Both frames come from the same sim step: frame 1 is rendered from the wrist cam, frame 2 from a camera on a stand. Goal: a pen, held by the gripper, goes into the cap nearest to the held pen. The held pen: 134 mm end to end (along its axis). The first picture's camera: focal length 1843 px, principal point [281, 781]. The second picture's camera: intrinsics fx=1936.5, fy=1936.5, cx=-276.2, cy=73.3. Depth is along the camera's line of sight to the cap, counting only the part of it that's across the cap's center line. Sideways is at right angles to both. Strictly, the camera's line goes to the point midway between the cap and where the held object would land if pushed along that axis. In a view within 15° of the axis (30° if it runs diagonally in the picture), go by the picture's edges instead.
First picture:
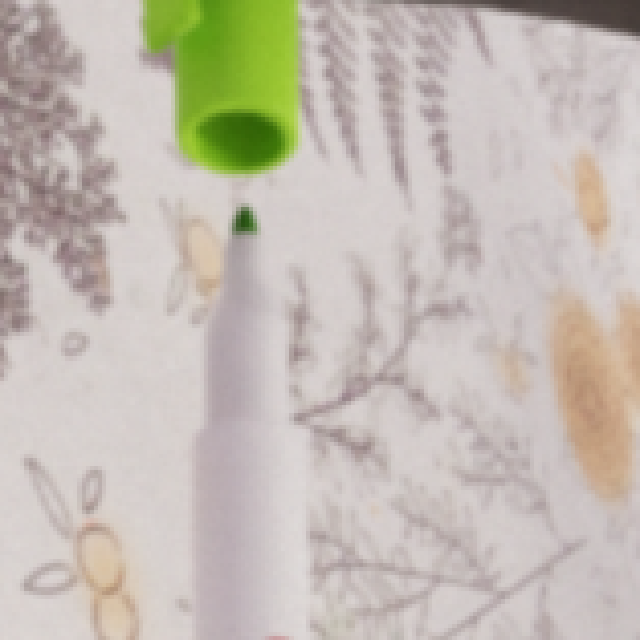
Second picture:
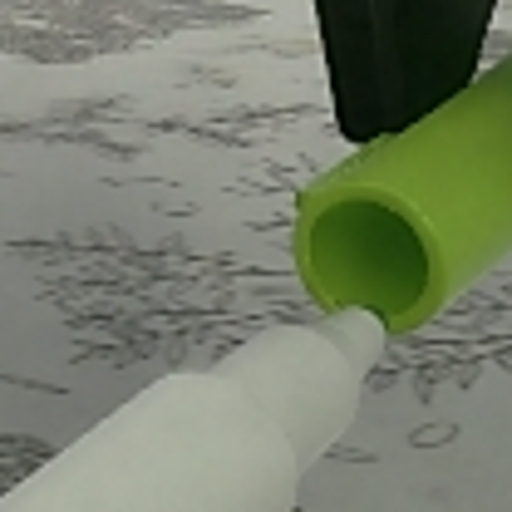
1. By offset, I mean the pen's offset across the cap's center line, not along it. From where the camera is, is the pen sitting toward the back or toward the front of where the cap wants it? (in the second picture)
front

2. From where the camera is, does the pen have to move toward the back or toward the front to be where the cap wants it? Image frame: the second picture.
back

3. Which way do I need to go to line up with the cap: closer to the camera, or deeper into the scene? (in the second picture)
Deeper into the scene.

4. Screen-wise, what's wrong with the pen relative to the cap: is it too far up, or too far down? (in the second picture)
It's too far down on the screen.

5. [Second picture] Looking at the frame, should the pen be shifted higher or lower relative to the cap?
Higher
